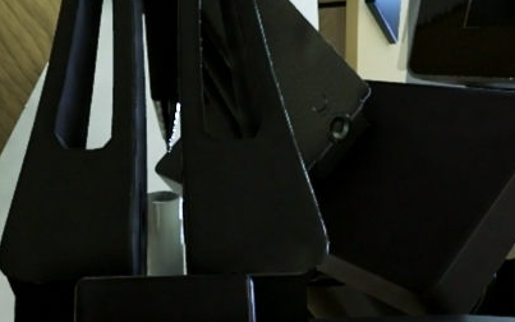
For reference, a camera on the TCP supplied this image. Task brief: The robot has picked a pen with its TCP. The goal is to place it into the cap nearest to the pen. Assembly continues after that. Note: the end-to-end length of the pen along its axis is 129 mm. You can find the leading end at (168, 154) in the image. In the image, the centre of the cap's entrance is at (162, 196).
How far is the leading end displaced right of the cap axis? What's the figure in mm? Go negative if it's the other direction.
2
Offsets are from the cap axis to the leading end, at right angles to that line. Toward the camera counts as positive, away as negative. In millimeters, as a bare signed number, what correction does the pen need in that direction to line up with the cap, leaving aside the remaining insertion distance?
-8
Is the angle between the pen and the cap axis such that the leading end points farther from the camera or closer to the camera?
Farther
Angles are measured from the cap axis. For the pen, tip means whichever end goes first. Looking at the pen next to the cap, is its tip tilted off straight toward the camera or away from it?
Its tip is tilted off away from the camera.
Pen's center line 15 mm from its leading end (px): (165, 85)
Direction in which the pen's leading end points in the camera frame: [0.03, 0.91, 0.42]
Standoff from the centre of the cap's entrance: 12 mm
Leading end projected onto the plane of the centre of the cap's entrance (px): (170, 208)
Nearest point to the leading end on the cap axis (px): (159, 146)
